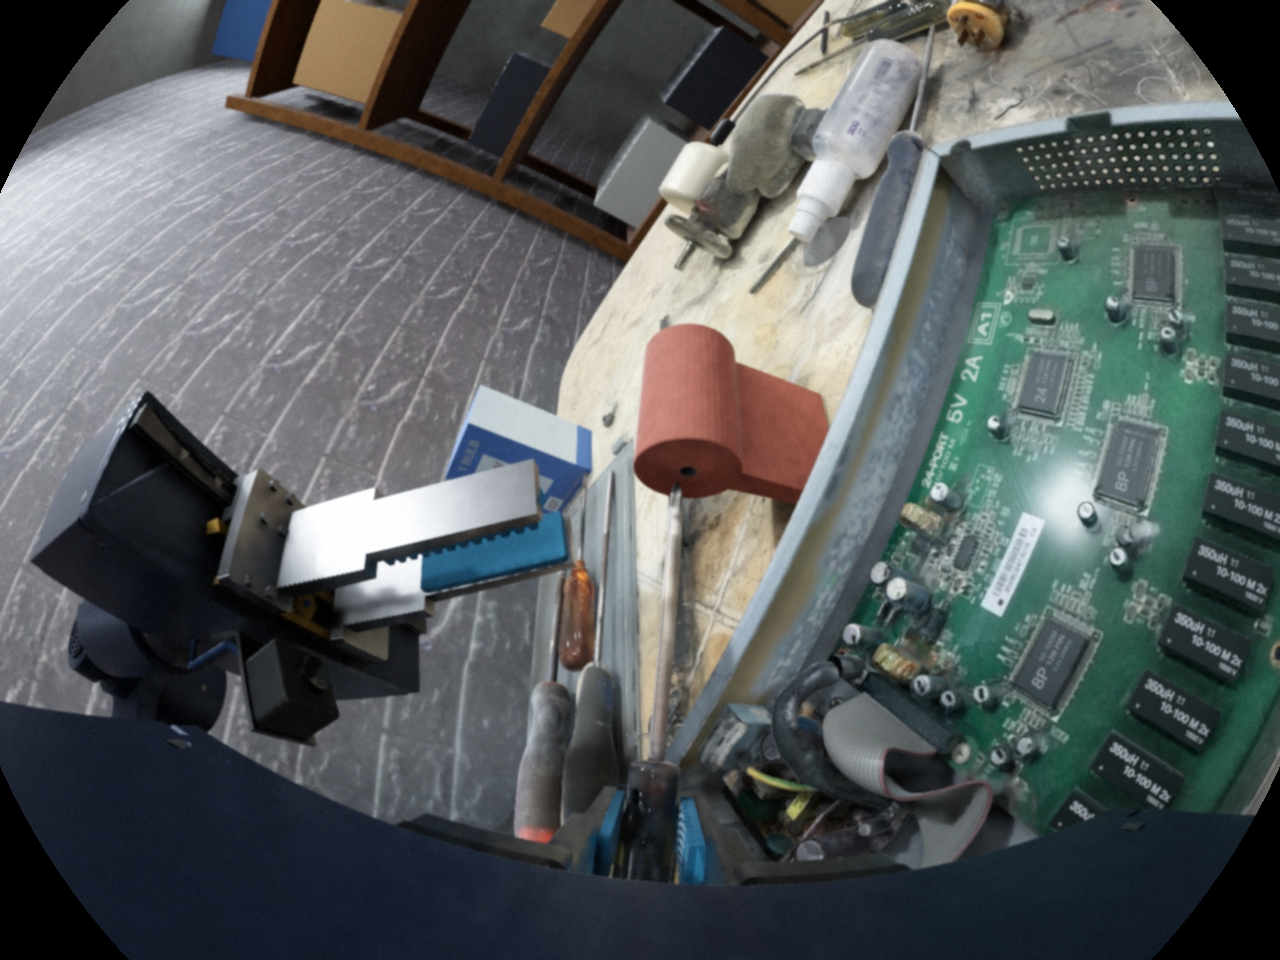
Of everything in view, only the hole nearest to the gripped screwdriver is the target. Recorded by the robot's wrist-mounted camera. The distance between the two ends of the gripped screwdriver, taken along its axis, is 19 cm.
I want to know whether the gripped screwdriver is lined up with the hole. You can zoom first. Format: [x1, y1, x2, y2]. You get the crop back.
[620, 430, 730, 540]
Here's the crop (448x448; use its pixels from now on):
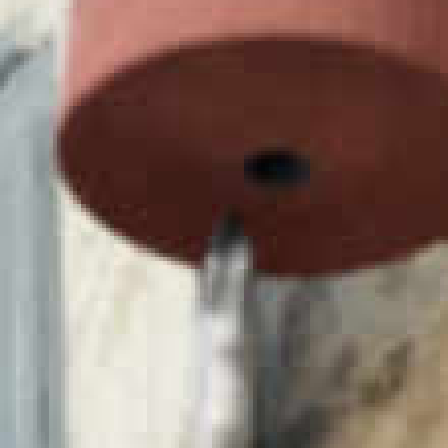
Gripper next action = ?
Swing the gripped screwdriver's rear end 4 degrees closer to the camera, pivoting on its leading end. Move the gripped screwdriver 3.7 mm right and 3.1 mm closer to the camera. Then push it straight in.
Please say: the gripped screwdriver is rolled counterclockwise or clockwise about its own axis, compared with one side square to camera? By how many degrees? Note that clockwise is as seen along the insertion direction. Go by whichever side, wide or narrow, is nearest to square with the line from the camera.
Hard to tell from this view: probably between 14 degrees clockwise and 16 degrees counterclockwise. A closer look or another angle would help.
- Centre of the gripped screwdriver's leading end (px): [234, 213]
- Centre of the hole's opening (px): [277, 168]
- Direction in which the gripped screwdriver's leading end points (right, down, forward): [0.09, -0.88, 0.47]
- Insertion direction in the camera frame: [0.07, -0.85, 0.53]
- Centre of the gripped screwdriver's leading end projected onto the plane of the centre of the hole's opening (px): [235, 186]
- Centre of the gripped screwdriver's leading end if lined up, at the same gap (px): [276, 196]
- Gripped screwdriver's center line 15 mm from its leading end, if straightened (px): [228, 359]
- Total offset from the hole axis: 4.9 mm
